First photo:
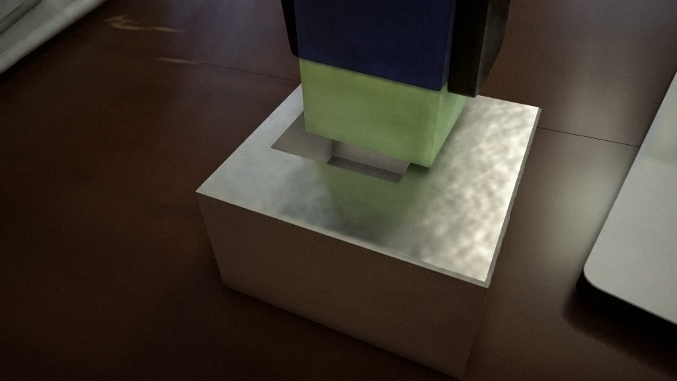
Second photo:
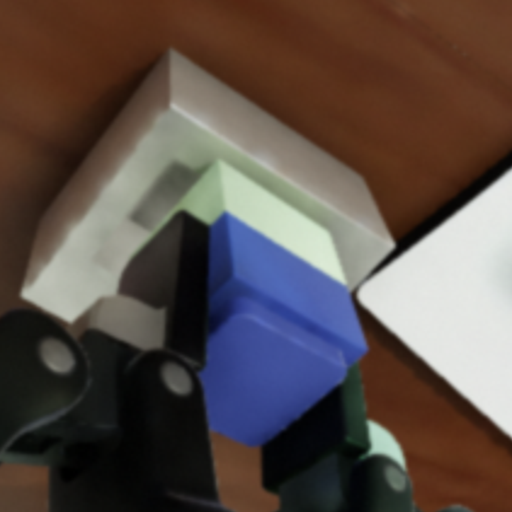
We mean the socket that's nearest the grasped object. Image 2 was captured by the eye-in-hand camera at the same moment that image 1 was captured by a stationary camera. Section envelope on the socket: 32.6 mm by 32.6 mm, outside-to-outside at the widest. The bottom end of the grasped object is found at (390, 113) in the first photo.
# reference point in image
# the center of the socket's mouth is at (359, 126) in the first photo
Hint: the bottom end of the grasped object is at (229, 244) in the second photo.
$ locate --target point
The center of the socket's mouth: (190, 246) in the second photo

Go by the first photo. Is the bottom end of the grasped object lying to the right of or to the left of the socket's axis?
Right
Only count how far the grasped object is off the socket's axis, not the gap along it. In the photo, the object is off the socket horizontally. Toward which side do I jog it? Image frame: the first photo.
The left side
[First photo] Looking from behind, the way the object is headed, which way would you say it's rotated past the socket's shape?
Clockwise.
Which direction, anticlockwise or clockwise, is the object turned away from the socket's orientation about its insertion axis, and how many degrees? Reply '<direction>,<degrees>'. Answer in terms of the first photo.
clockwise,2
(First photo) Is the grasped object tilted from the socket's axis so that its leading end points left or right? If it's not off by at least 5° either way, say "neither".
neither
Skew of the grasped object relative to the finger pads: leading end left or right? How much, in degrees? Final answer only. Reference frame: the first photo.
Left, 1°
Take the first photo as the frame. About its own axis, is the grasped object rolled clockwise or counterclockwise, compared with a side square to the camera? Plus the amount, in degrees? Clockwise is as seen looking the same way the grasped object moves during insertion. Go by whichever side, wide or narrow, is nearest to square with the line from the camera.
Clockwise, 21°
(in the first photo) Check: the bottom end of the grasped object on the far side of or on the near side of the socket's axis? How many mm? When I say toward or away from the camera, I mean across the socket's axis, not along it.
Far side, 4 mm
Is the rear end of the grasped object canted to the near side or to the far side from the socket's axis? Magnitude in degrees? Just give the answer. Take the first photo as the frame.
Near side, 1°
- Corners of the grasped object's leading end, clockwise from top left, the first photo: (360, 69), (470, 96), (429, 168), (304, 131)
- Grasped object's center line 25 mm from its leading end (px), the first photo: (396, 17)
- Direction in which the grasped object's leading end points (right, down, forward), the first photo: [0.03, 0.72, 0.69]
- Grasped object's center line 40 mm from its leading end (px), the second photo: (246, 372)
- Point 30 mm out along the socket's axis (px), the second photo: (196, 334)
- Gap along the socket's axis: 2 mm
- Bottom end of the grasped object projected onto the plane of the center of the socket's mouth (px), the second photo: (228, 240)
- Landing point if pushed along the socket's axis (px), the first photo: (390, 118)
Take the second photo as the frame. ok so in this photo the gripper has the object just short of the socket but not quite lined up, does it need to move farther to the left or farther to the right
farther to the left
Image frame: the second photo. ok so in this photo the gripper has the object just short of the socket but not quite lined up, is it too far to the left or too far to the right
too far to the right
